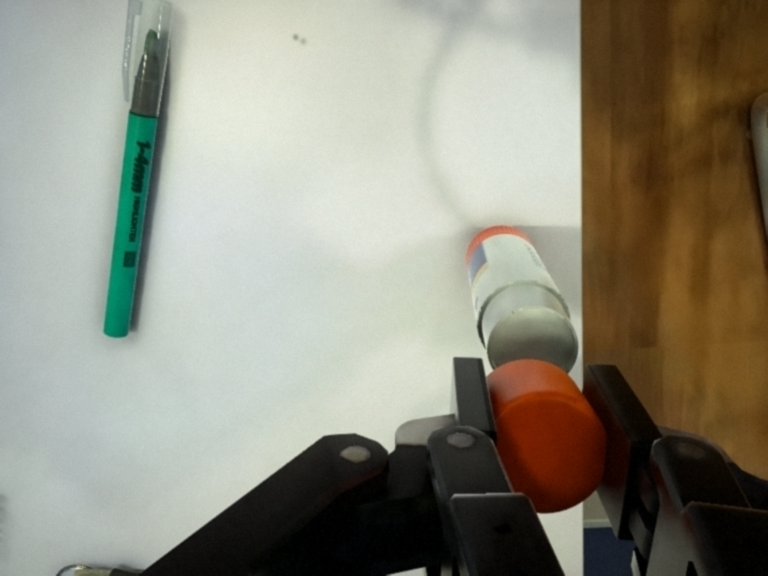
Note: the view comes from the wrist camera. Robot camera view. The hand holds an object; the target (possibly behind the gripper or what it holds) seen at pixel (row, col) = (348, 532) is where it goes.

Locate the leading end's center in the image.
[527, 413]
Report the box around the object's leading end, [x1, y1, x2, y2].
[470, 359, 584, 466]
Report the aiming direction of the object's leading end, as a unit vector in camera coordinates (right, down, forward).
[0.06, -0.17, 0.98]
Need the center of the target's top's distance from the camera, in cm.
18.9 cm
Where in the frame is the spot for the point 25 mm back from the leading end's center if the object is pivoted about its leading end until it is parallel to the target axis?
[542, 468]
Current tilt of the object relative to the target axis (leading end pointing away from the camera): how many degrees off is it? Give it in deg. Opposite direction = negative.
6
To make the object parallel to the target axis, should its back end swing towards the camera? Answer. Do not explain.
No
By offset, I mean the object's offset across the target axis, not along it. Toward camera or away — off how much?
8.0 mm away from the camera.
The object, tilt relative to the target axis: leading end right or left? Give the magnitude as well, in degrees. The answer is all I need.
Left, 3 degrees
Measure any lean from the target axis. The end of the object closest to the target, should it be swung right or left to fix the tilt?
It should be swung right.
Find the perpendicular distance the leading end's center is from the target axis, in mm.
10.1 mm
